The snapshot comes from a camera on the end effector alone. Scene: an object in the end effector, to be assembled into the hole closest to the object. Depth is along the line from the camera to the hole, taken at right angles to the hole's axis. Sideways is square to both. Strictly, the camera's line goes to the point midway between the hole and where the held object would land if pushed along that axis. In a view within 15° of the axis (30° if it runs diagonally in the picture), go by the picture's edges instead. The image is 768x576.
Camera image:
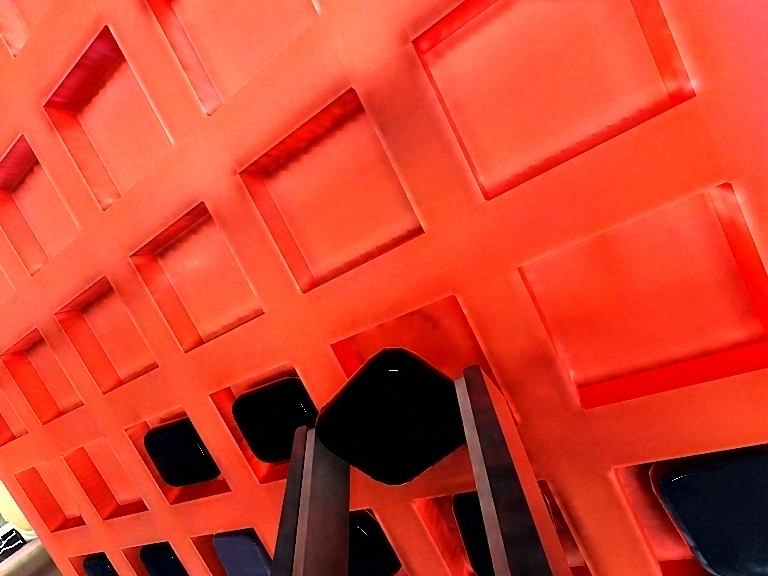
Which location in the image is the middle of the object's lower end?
[396, 408]

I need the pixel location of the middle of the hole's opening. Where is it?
[418, 382]

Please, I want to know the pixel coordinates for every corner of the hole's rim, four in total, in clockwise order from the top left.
[329, 344], [454, 292], [519, 425], [388, 455]

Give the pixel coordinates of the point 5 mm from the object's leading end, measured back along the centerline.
[393, 421]

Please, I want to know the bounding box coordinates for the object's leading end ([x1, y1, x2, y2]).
[324, 344, 474, 461]

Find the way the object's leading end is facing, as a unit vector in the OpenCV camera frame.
[0.16, -0.44, 0.88]

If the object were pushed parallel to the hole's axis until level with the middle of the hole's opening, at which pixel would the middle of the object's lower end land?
[413, 374]

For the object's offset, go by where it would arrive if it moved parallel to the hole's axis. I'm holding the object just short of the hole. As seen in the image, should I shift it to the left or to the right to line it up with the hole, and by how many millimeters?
To the right, 3 mm

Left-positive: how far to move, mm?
-3 mm

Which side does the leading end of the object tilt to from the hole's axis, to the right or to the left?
Left

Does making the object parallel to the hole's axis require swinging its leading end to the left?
No

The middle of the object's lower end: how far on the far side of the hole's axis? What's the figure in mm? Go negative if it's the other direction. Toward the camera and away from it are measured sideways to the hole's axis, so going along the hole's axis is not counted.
-2

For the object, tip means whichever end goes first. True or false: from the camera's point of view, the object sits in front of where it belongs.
True

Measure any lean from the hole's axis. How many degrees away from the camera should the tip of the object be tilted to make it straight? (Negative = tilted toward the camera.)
7°

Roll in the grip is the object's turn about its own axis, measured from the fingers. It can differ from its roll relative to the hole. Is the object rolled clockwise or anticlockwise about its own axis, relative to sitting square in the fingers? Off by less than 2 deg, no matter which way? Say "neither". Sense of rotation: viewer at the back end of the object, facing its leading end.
Anticlockwise

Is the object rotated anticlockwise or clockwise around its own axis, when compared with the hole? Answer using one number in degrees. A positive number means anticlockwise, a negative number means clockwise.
23
